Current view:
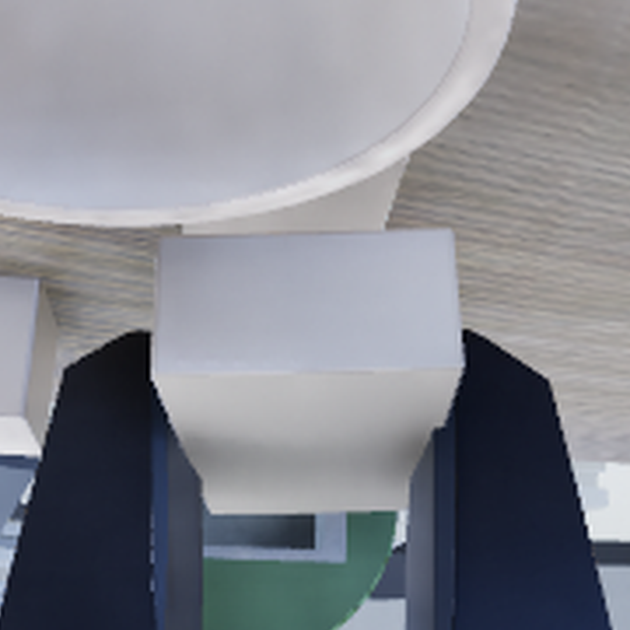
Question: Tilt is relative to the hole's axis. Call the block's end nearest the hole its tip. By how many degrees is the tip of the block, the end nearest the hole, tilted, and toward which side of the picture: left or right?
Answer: 5° to the right
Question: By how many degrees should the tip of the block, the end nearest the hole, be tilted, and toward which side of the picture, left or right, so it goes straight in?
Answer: 5° to the left
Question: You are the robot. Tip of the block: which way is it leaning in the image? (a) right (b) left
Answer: a
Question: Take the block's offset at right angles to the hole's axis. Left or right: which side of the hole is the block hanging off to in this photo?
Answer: right
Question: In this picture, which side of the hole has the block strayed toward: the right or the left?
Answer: It has strayed toward the right.
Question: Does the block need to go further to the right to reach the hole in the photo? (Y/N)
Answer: N
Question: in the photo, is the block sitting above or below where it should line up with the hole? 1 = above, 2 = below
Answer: 2
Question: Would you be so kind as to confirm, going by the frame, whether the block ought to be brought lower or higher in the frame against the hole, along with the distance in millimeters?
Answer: Higher, 1.4 mm
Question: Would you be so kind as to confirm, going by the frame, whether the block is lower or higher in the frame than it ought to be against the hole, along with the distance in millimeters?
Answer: Lower, 1.4 mm
